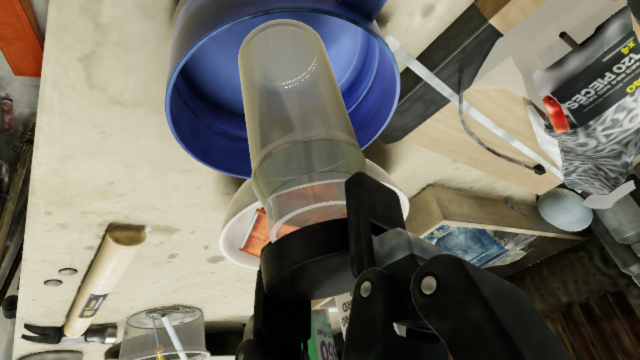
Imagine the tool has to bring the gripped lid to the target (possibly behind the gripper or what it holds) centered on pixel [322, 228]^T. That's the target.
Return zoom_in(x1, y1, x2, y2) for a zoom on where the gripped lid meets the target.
zoom_in(200, 120, 400, 320)
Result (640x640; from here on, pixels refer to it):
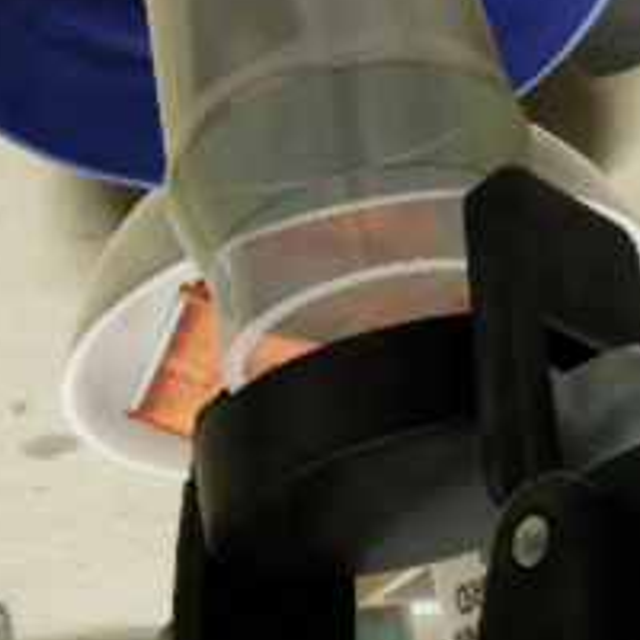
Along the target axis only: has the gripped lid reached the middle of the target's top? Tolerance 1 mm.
no
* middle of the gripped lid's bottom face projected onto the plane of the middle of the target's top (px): (392, 354)
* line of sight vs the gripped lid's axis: 69°
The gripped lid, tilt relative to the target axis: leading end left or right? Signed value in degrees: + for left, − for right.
0
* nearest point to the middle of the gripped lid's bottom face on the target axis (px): (405, 408)
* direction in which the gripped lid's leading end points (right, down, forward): [-0.21, -0.82, 0.52]
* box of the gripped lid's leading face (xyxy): [192, 309, 612, 495]
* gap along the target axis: 7.9 mm
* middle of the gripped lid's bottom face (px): (406, 414)
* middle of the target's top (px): (391, 347)
